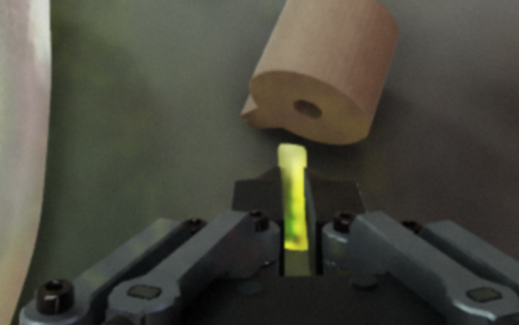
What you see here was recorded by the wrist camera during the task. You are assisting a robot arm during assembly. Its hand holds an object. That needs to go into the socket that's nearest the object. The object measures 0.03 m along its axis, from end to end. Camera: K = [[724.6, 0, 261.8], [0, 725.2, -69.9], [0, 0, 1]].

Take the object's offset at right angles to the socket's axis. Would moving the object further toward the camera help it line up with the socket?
No
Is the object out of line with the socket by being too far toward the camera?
Yes
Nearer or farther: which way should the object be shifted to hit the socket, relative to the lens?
Farther
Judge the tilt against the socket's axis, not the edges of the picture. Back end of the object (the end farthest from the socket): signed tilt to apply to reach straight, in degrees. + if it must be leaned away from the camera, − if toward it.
-11°
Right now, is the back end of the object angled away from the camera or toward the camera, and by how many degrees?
Away from the camera, 11 degrees
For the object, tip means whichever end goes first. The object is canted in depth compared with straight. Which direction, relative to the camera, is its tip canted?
Toward the camera
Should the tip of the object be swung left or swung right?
It should be swung right.
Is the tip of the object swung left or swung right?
It's swung left.
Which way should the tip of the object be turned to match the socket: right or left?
Right
